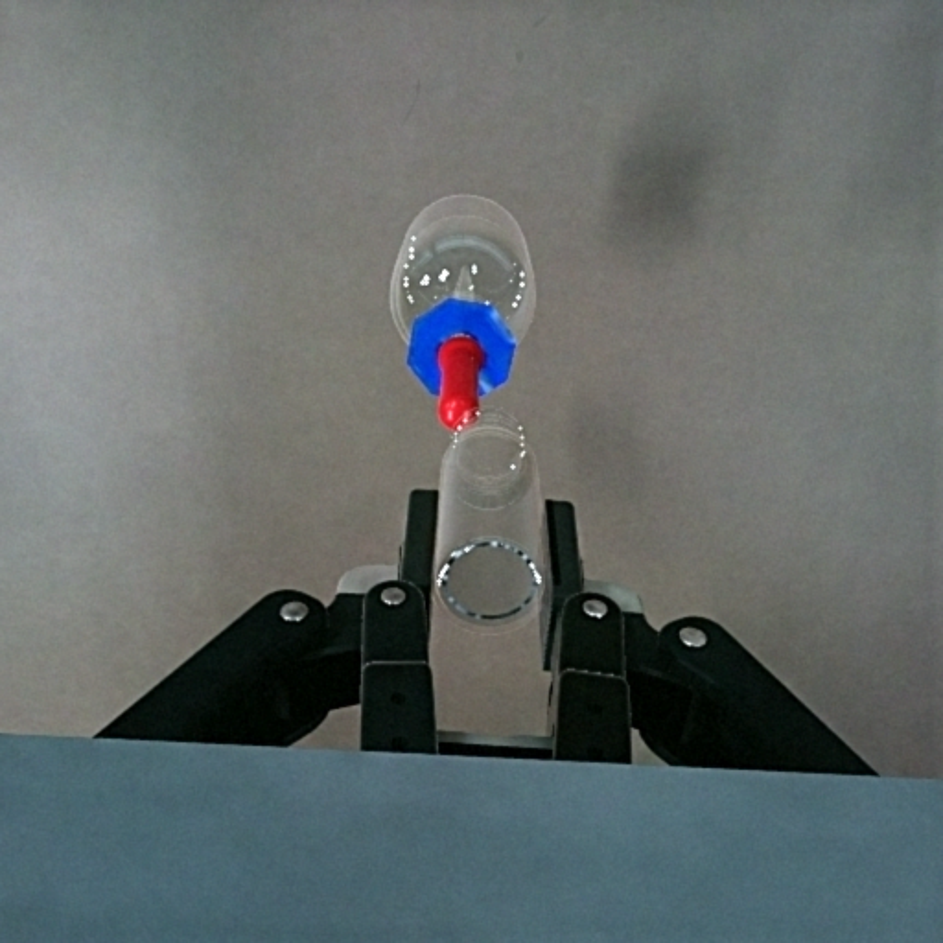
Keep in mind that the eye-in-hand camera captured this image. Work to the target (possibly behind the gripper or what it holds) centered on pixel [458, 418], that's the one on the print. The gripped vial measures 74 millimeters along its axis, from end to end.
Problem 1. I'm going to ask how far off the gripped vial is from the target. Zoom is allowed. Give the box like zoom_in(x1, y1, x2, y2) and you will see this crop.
zoom_in(390, 360, 580, 550)
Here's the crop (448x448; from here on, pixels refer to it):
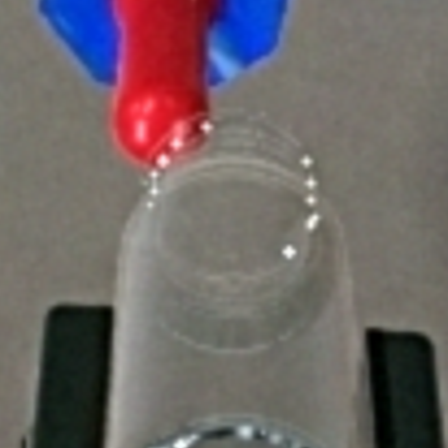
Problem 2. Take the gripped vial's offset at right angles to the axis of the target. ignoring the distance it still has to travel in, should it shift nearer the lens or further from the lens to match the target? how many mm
nearer the lens, 4 mm
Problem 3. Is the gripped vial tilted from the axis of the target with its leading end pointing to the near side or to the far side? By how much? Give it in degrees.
Far side, 4°
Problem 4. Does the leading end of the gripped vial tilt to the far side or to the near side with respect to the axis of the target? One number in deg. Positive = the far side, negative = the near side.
4
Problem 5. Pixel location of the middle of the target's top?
[161, 139]
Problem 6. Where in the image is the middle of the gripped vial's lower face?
[232, 190]
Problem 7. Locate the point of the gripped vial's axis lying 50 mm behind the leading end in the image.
[233, 404]
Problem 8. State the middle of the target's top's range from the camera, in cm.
25.4 cm
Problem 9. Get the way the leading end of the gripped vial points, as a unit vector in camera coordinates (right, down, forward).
[0.02, -0.48, 0.88]
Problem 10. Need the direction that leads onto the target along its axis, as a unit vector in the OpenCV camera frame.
[0.01, -0.55, 0.84]
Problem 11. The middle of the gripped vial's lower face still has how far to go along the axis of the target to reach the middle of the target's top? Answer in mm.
6 mm
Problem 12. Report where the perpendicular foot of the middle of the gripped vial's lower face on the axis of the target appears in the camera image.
[160, 164]
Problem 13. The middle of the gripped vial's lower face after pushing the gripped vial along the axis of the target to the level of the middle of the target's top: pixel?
[232, 165]
